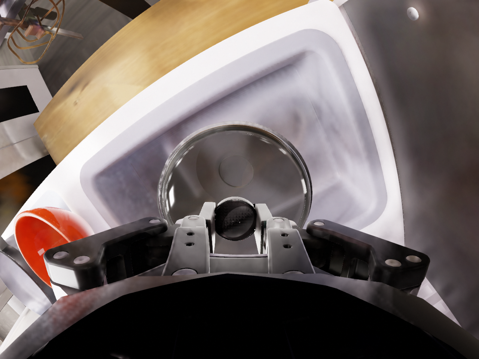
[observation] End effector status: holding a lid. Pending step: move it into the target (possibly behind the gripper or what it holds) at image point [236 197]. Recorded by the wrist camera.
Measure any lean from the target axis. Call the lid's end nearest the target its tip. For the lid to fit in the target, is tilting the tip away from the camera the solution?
No
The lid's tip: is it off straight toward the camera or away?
Away, by 6°.
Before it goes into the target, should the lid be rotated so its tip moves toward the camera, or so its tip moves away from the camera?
It should be rotated so its tip moves toward the camera.
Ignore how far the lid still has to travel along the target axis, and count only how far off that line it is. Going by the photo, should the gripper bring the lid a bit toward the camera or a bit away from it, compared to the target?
A bit away from the camera, 3 mm.
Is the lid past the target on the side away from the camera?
No
